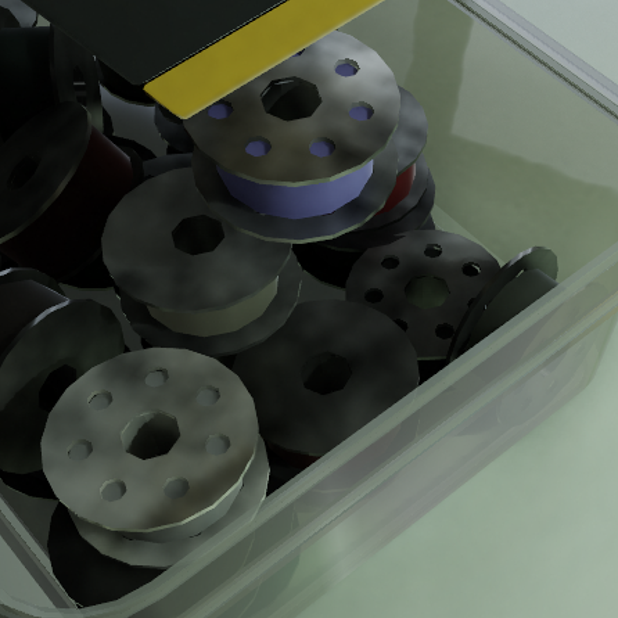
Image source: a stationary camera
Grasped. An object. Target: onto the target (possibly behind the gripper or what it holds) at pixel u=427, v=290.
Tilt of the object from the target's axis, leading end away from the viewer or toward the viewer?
away
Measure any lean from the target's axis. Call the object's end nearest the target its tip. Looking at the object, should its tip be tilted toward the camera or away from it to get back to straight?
toward
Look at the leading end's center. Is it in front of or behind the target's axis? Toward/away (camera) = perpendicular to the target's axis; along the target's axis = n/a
in front
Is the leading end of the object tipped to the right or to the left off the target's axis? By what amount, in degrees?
left, 3°
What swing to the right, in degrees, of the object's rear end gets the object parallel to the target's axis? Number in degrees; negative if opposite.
-3
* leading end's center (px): (296,162)
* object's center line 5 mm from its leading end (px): (293,127)
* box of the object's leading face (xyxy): [193, 89, 397, 243]
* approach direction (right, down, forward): [-0.02, 0.52, 0.85]
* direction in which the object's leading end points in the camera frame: [-0.08, 0.48, 0.87]
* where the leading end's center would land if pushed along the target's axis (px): (320,330)
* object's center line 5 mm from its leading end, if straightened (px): (290,125)
